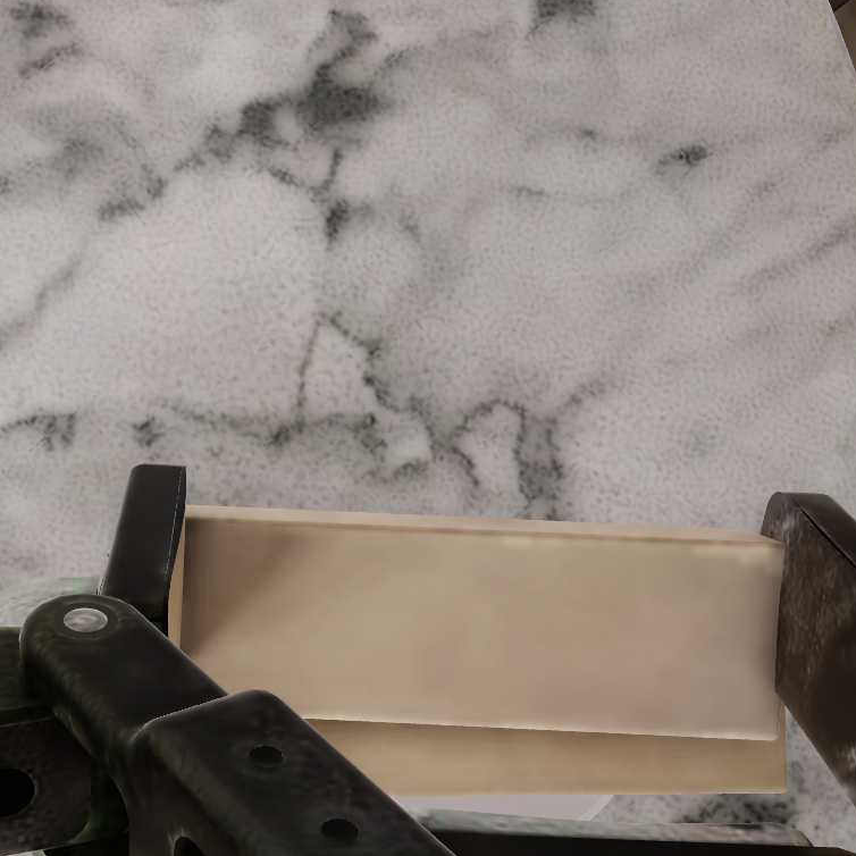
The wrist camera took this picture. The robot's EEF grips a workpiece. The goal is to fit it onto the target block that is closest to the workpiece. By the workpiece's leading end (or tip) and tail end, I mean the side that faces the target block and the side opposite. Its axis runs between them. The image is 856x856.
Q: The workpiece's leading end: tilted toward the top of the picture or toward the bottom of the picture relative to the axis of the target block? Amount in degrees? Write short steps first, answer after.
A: Leading end at [455, 607]
10 mm back along its center line: [469, 622]
If it were straight, that would be at [476, 609]
The difference has a component of 14.3 px toward the bottom of the picture
At about 8.04 px/mm, that's 14.3 / 8.04 = 1.8 mm
Its tail end leans asin(1.8 / 10) = 10° that way, so its leading end points toward the top of the picture
Answer: Up, 10 deg
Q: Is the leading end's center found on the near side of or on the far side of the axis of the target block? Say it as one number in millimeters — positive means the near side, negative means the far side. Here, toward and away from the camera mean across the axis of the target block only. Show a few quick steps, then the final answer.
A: Leading end at [455, 607], target block at [530, 709]
Gap along the axis ≈ 10.7 mm
Pushed straight on, it lands at [434, 604]
Its miss has a component of 115.7 px to the near side
Scale that way ≈ 7.0 px/mm
Offset = 115.7 / 7.0 = 16.5 mm
Answer: +16.5
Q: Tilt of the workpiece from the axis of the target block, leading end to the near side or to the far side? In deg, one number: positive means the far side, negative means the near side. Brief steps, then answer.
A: Leading end at [455, 607]
10 mm back along its center line: [469, 622]
If it were straight, that would be at [476, 609]
The difference has a component of 4.1 px to the near side
At about 7.93 px/mm, that's 4.1 / 7.93 = 0.5 mm
Its tail end leans asin(0.5 / 10) = 3° that way, so its leading end points to the far side
Answer: +3
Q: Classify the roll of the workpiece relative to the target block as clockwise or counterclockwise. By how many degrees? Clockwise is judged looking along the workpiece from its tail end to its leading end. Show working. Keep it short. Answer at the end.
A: Across its leading end, its midline runs from [449, 697] to [460, 516]
Matched to the target block, that would run from [452, 697] to [457, 515]
So it's rolled about 2° clockwise
Answer: Clockwise, 2 deg
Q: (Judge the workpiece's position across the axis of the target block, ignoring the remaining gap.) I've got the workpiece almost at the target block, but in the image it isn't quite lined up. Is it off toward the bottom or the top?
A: top
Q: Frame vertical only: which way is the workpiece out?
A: Toward the top
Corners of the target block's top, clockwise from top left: [263, 619], [787, 622], [792, 797], [262, 799]
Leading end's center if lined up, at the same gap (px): [557, 718]
